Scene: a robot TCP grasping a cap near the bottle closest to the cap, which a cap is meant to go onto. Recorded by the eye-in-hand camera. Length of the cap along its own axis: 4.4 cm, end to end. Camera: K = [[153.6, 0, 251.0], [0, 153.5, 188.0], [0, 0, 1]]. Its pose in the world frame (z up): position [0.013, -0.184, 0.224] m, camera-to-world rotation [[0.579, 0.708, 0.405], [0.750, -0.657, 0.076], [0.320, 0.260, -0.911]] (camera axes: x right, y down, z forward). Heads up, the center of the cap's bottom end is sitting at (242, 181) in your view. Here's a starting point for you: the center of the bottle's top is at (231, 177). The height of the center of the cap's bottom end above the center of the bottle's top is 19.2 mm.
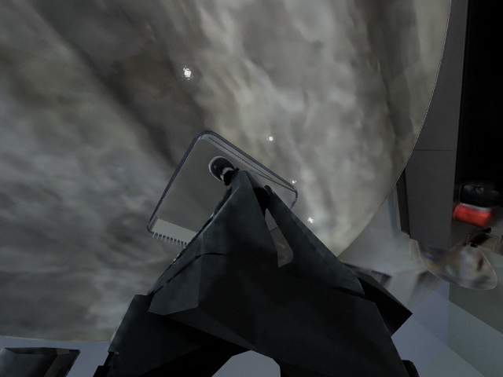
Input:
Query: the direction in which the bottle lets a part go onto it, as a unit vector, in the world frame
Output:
[0.00, 0.00, -1.00]

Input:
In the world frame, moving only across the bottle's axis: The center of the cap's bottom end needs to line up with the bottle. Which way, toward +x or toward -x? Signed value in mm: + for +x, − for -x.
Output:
-4

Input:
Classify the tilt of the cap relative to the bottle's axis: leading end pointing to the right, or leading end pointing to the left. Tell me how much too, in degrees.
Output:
Hard to tell from this view: probably between 2° left and 39° right. A closer look or another angle would help.

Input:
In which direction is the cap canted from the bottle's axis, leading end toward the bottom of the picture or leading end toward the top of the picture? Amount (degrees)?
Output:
Hard to tell from this view: somewhere between 36° up and 5° down. I'd look again from closer, or from another side.
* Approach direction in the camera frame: [-0.32, -0.26, 0.91]

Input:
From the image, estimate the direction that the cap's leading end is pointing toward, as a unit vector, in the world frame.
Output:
[0.00, 0.09, -1.00]
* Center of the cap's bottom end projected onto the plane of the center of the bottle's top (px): (237, 177)
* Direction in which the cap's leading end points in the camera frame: [-0.26, -0.32, 0.91]
